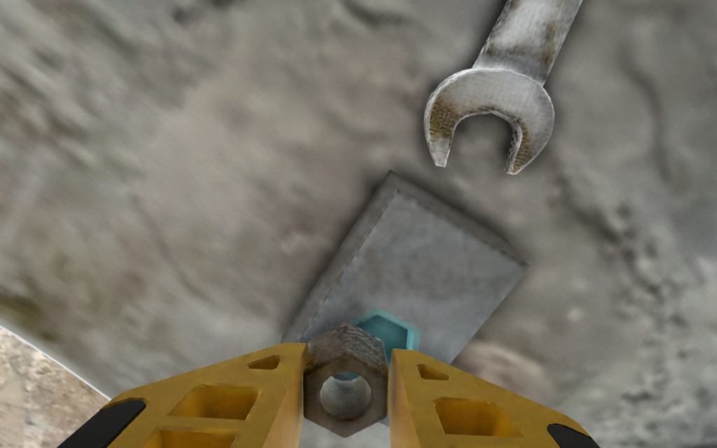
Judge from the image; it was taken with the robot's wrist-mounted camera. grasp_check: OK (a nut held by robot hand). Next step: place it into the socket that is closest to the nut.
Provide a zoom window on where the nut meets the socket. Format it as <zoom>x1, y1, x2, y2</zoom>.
<zoom>220, 188, 480, 448</zoom>
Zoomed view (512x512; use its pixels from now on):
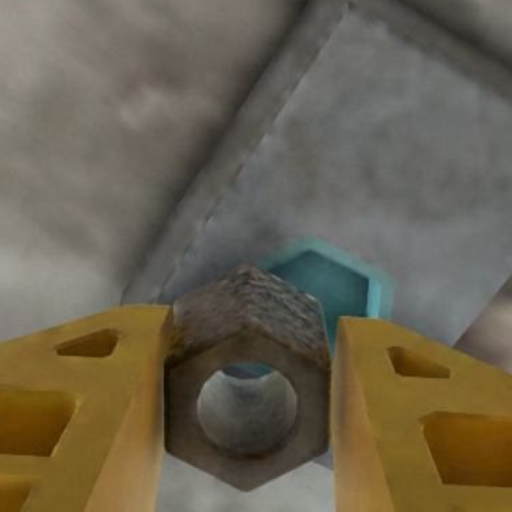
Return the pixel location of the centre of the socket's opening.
(306, 318)
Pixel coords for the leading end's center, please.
(247, 341)
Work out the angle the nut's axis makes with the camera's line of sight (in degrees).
29
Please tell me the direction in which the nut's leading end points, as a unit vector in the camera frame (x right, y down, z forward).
[-0.03, -0.20, 0.98]
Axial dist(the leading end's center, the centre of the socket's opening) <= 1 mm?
No
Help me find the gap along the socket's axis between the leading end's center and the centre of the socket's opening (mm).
7.0
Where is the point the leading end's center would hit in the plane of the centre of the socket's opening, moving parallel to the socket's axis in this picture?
(247, 304)
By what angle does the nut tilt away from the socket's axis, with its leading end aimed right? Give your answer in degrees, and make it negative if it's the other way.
-1
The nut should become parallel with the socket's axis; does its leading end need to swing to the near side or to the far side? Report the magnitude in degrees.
10° to the near side
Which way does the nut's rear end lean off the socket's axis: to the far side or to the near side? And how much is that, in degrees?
10° to the near side
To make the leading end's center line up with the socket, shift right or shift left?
Right
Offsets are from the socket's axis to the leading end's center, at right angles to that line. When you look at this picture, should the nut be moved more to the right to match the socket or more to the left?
right
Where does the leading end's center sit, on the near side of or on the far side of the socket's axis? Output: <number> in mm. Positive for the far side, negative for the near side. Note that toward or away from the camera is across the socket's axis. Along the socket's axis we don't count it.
-2.7
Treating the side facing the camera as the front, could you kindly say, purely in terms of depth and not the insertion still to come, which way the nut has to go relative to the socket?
Toward the back
